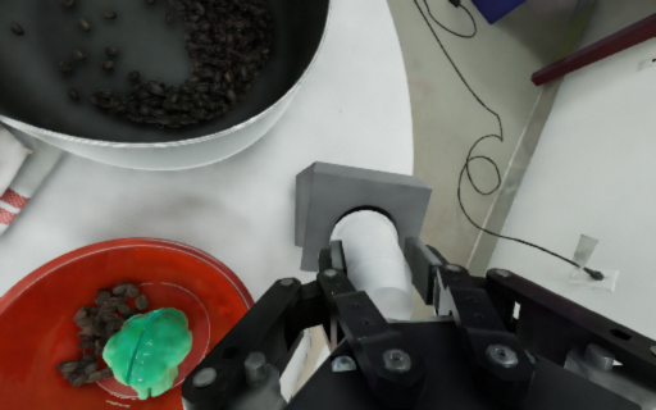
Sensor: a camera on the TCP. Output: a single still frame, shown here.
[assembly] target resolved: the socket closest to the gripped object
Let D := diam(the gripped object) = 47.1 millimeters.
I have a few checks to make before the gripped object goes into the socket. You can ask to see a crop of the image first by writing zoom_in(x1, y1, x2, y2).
zoom_in(260, 180, 420, 340)
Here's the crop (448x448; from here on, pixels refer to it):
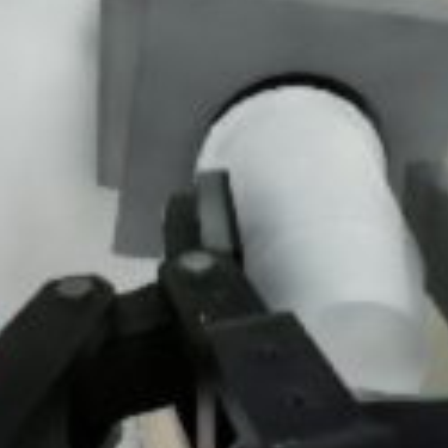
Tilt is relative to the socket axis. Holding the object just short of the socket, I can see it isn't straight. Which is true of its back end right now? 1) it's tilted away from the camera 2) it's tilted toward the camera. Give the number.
1
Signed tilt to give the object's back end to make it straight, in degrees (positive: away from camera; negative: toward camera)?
-3°
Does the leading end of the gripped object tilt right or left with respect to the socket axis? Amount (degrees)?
1° left
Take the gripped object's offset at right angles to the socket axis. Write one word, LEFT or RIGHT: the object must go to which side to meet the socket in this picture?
RIGHT
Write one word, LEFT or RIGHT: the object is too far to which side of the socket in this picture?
LEFT
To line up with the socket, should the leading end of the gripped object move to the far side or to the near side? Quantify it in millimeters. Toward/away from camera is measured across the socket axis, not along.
1.2 mm to the near side
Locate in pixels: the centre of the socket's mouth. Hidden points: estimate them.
(294, 162)
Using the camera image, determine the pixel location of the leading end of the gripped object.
(289, 173)
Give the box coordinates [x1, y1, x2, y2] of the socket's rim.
[200, 73, 389, 245]
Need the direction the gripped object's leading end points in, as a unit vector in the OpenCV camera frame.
[-0.04, -0.36, 0.93]
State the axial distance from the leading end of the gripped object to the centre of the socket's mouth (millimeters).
2.6
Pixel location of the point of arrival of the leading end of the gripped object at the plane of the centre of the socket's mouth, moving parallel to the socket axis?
(288, 168)
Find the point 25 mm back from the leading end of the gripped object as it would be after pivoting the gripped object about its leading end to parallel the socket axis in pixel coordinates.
(303, 222)
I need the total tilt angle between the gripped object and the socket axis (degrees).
3
